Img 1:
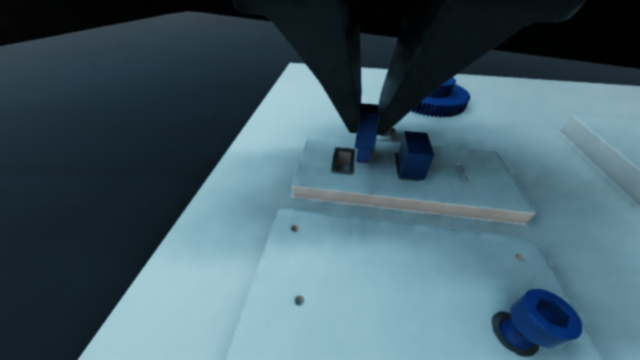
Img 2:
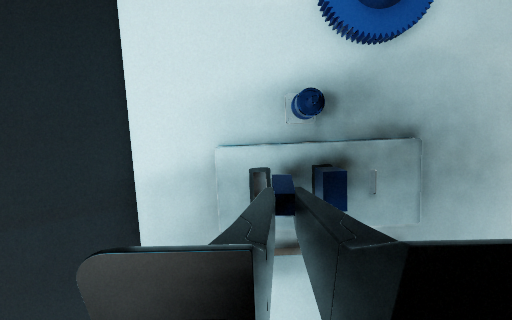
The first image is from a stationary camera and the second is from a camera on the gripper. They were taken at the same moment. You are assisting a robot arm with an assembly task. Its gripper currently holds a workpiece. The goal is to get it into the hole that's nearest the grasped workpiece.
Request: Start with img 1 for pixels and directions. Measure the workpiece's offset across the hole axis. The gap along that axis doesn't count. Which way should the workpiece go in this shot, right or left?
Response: It should go left.

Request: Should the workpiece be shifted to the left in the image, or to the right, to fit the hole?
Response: It should be shifted to the left.
